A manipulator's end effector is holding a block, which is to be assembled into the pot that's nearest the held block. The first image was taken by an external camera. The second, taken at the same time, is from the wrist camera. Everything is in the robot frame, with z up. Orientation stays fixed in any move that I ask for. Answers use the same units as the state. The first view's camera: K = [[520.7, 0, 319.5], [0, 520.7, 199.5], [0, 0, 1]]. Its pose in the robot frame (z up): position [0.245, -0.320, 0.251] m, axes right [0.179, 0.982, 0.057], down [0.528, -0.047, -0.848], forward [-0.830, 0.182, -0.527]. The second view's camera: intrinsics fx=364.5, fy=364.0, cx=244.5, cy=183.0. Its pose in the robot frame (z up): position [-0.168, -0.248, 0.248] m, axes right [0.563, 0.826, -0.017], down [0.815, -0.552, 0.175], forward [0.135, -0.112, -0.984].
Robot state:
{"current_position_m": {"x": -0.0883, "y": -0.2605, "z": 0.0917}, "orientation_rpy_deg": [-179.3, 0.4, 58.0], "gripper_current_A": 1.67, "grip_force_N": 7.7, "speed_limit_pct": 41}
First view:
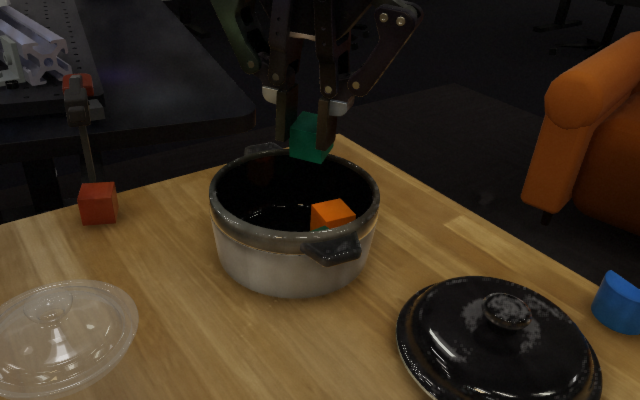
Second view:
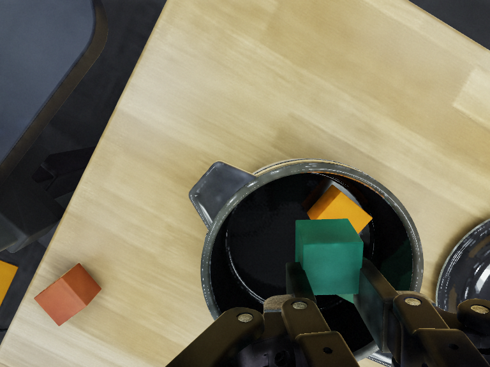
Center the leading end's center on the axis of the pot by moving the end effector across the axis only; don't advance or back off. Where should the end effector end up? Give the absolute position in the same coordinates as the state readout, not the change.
{"x": -0.0684, "y": -0.2749, "z": 0.0917}
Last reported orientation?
[-179.3, 0.4, 58.0]
